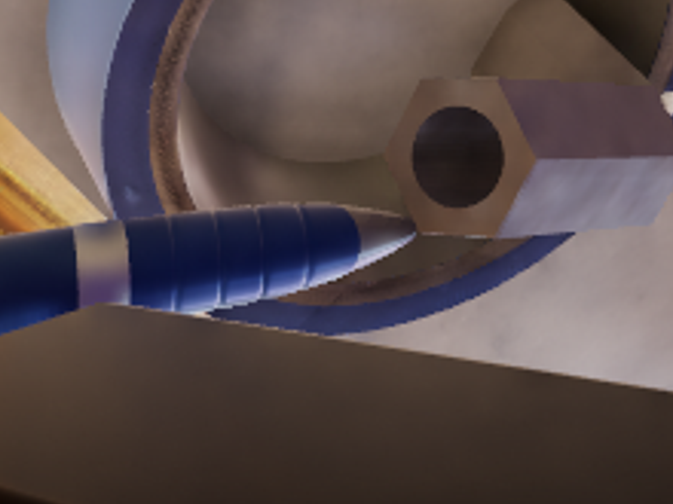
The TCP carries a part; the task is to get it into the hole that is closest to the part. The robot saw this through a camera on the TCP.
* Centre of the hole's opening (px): (456, 157)
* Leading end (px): (407, 228)
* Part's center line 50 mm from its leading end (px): (94, 277)
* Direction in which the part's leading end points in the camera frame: [0.72, -0.05, 0.69]
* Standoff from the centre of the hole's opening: 2.7 mm
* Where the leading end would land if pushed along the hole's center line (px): (420, 227)

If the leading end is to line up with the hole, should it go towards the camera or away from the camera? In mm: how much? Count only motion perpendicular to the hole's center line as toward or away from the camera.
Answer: Towards, 5.9 mm

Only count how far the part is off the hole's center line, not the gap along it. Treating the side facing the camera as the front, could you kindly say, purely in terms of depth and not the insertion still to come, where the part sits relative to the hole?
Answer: Behind it

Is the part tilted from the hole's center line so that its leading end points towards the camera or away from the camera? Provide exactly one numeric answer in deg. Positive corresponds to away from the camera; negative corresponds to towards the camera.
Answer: -4

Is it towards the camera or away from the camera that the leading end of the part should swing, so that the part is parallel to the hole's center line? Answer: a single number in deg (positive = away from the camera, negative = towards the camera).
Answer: +4

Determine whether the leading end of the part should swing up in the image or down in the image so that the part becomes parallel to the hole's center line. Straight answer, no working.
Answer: Down

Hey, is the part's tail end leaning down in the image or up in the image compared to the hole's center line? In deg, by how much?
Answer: Down, 3°
